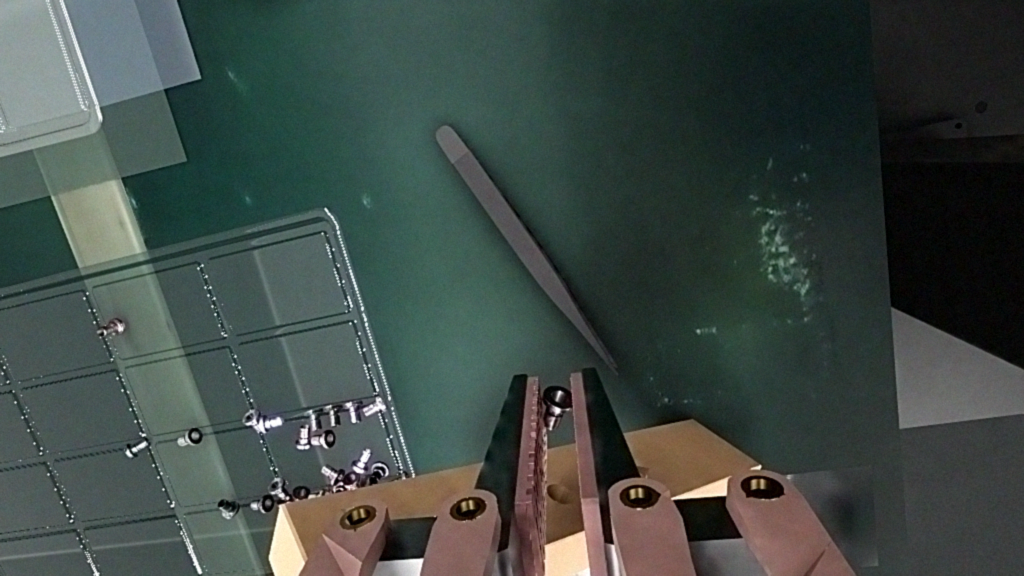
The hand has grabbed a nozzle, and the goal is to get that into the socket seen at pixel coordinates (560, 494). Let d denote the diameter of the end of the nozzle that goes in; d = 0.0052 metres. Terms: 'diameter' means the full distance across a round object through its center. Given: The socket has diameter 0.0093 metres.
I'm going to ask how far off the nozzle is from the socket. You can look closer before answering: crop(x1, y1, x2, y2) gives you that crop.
crop(400, 290, 620, 510)
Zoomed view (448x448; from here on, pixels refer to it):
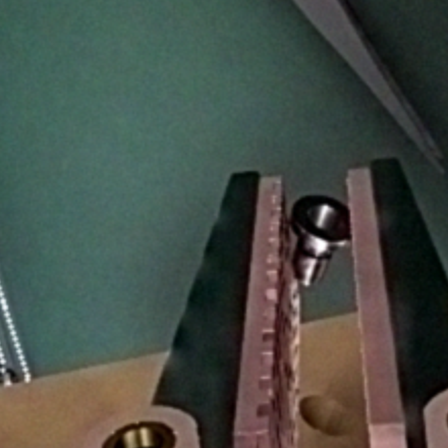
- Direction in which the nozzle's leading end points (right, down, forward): [-0.22, 0.84, 0.50]

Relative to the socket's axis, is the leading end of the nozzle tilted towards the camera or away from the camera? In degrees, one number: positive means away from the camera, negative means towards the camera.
14.9

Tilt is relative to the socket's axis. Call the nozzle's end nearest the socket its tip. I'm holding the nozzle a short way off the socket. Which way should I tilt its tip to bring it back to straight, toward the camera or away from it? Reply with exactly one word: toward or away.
toward
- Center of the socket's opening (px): (326, 415)

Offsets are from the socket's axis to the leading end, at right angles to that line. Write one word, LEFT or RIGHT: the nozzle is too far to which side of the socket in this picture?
LEFT

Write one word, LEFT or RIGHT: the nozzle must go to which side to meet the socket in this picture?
RIGHT

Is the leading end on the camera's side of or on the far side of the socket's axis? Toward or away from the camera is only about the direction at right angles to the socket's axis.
Camera's side

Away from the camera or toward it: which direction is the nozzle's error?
Toward the camera.
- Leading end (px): (305, 271)
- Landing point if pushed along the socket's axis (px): (245, 440)
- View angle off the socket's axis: 56.7 degrees
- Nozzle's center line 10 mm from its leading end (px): (324, 218)
